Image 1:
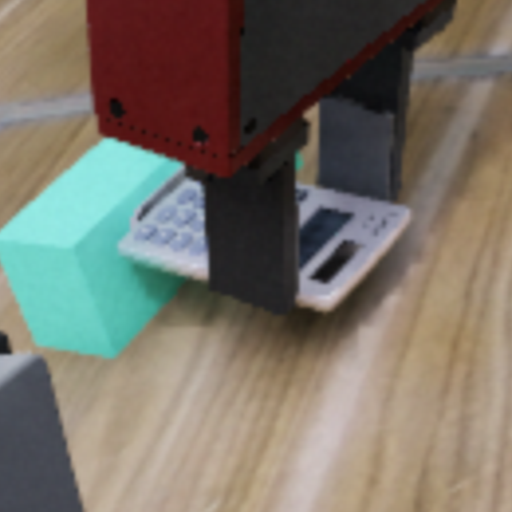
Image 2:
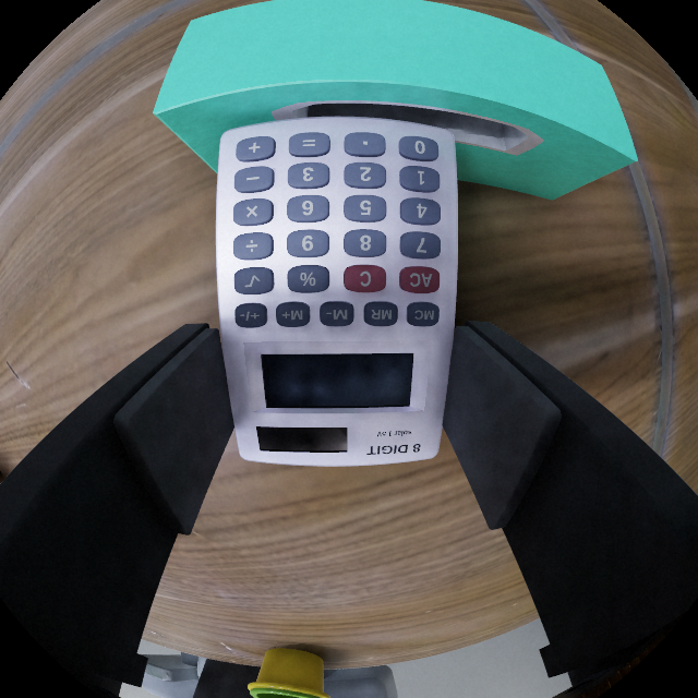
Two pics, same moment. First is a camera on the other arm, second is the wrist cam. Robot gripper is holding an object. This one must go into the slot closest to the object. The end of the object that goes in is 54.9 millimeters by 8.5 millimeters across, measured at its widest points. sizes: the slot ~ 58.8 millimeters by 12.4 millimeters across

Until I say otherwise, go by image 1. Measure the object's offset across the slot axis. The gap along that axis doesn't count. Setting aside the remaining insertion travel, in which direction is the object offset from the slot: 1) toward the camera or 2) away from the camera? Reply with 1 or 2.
1

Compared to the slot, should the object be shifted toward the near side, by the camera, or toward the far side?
Toward the far side, 16 mm.

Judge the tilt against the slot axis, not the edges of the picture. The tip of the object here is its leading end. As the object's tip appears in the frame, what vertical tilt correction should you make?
Tip tilted down

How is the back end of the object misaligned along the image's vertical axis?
Tilted down

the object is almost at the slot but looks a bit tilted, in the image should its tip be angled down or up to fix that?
its tip should be angled down.

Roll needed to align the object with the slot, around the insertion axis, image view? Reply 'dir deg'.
ccw 2

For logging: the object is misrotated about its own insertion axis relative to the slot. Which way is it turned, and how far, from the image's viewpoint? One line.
clockwise 2 degrees

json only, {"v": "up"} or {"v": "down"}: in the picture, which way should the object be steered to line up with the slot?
{"v": "up"}

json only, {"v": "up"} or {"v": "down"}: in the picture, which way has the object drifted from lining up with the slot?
{"v": "down"}

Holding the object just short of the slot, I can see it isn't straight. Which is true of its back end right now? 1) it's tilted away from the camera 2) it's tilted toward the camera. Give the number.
1

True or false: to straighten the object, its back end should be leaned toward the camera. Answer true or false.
true
